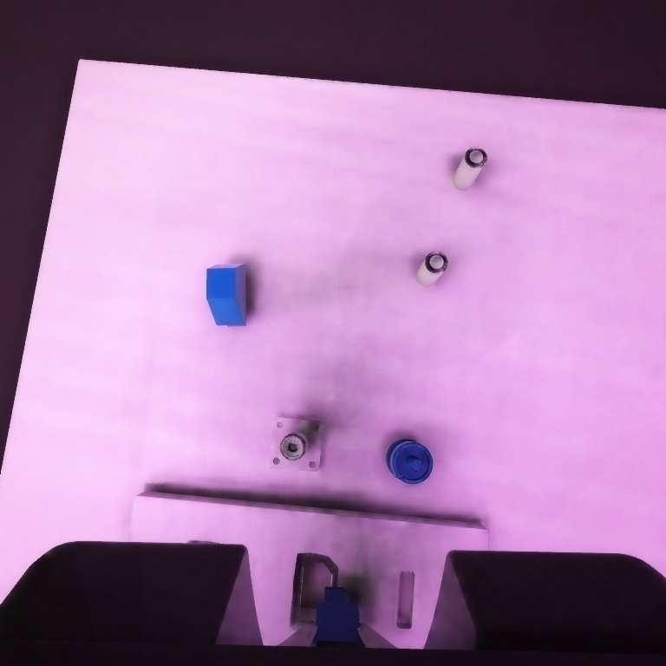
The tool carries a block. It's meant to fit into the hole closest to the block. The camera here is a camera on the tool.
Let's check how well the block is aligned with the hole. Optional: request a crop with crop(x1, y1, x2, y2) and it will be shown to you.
crop(250, 486, 430, 666)
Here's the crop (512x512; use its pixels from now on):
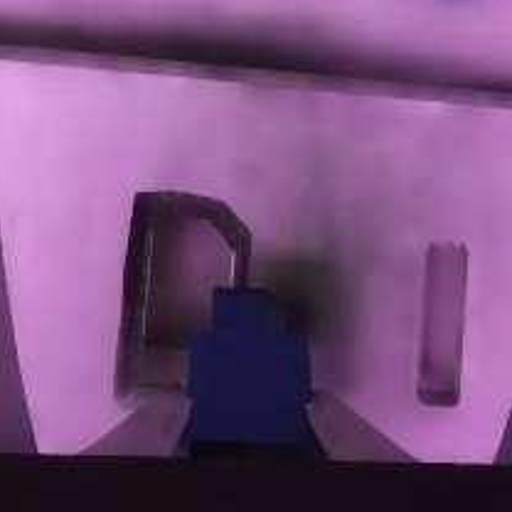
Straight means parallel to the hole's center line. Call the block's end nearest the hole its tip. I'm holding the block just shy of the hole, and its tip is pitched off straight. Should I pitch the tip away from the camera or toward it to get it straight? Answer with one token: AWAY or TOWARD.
AWAY
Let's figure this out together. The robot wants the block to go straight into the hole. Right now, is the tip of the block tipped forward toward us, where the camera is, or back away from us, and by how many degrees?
Forward toward us, 15 degrees.
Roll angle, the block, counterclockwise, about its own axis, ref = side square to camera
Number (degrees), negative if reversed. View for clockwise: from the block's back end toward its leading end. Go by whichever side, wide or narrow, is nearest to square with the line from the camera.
-1
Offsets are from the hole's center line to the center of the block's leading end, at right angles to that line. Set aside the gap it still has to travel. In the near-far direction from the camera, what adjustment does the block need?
Move it nearer the camera.
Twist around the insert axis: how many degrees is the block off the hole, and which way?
4°, counterclockwise
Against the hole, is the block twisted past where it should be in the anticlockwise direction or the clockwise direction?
anticlockwise
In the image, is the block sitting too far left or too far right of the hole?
Right
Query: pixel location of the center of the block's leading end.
(247, 359)
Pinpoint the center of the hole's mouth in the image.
(187, 303)
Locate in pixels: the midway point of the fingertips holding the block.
(240, 425)
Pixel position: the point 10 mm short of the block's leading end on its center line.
(246, 422)
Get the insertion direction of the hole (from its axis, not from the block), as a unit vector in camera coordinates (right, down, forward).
[0.00, 0.16, 0.99]
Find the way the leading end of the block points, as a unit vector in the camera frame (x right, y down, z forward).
[0.01, -0.10, 0.99]
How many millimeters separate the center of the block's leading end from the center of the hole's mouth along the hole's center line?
3.9 mm
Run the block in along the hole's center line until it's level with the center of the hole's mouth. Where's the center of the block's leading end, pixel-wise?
(246, 345)
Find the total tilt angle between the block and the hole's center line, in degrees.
15
